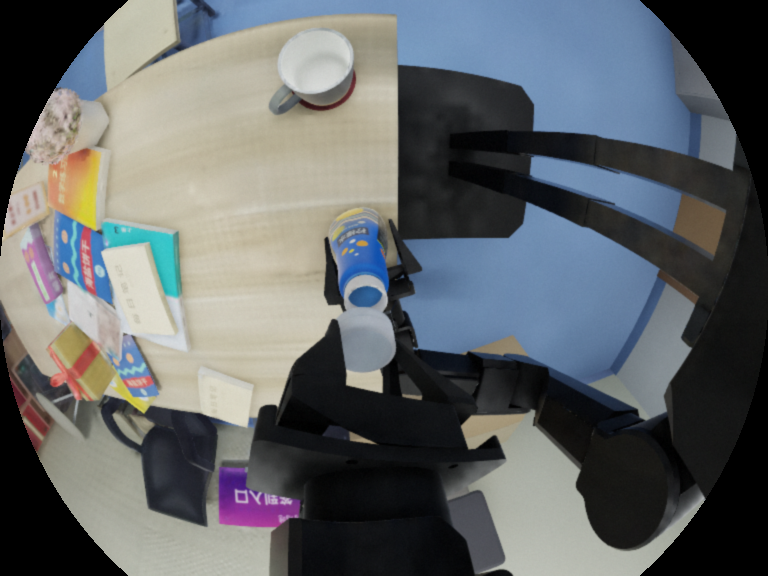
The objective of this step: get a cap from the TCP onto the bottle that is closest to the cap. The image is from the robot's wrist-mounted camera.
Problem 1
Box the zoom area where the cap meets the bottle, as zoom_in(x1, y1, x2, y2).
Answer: zoom_in(290, 240, 420, 370)
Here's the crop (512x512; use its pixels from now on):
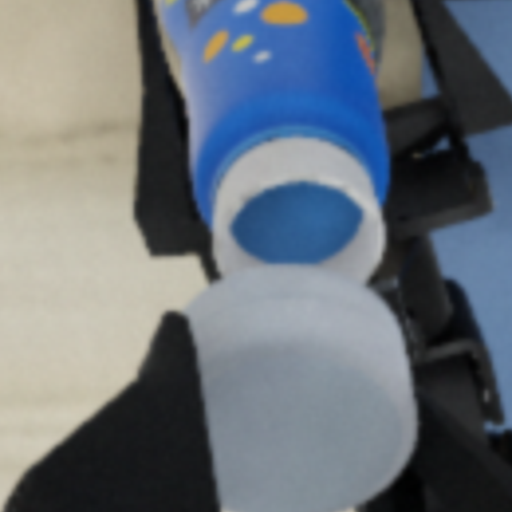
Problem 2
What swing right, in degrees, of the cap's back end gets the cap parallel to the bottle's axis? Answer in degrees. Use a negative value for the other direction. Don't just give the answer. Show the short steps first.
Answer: Leading end at [284, 360]
20 mm back along its center line: [290, 441]
If it were straight, that would be at [292, 440]
The difference has a component of 2.1 px left
At about 6.4 px/mm, that's 2.1 / 6.4 = 0.3 mm
Its back end leans asin(0.3 / 20) = 1° that way, so its leading end points right
=> 1
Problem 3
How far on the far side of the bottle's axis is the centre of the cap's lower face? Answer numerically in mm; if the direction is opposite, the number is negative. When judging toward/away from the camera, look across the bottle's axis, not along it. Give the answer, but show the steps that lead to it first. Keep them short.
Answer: Leading end at [284, 360], bottle at [299, 246]
Gap along the axis ≈ 39.4 mm
Pushed straight on, it lands at [273, 238]
Its miss has a component of 10.7 px to the near side
Scale that way ≈ 4.15 px/mm
Offset = 10.7 / 4.15 = 2.6 mm
=> -2.6
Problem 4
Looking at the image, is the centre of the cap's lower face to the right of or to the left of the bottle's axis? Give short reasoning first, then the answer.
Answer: Leading end at [284, 360], bottle at [299, 246]
Gap along the axis ≈ 39.4 mm
Pushed straight on, it lands at [273, 238]
Its miss has a component of 25.2 px left
Scale that way ≈ 4.92 px/mm
Offset = 25.2 / 4.92 = 5.1 mm
=> left
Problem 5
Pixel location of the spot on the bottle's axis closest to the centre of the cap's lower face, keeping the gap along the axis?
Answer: [315, 369]
